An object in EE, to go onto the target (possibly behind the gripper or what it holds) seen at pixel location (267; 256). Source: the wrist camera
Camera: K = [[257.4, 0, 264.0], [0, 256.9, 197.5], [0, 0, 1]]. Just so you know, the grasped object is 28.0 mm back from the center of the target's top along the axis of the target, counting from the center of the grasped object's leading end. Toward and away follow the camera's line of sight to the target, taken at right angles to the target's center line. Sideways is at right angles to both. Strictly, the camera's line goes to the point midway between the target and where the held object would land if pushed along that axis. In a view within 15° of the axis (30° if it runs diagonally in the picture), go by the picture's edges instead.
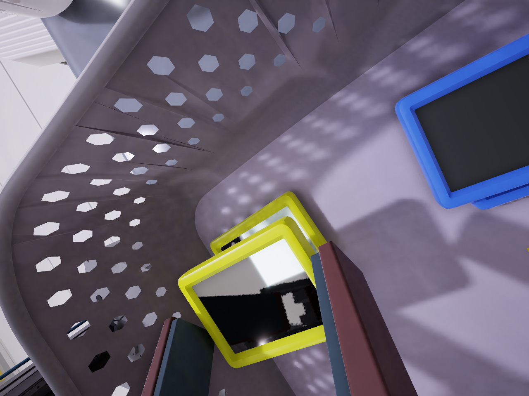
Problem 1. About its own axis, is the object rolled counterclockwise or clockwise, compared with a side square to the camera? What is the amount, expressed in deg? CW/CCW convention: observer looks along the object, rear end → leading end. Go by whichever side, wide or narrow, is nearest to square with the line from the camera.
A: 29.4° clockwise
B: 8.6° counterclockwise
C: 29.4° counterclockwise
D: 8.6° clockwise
A

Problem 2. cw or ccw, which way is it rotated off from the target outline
cw

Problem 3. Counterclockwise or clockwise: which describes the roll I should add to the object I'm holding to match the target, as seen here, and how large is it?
Counterclockwise, 2.1°.
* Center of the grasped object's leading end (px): (262, 292)
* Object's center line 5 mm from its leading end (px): (257, 300)
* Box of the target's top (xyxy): [206, 191, 340, 311]
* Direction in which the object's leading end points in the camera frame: [0.32, -0.22, 0.92]
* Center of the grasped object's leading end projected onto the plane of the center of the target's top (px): (282, 259)
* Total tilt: 0.4°
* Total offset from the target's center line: 7.1 mm
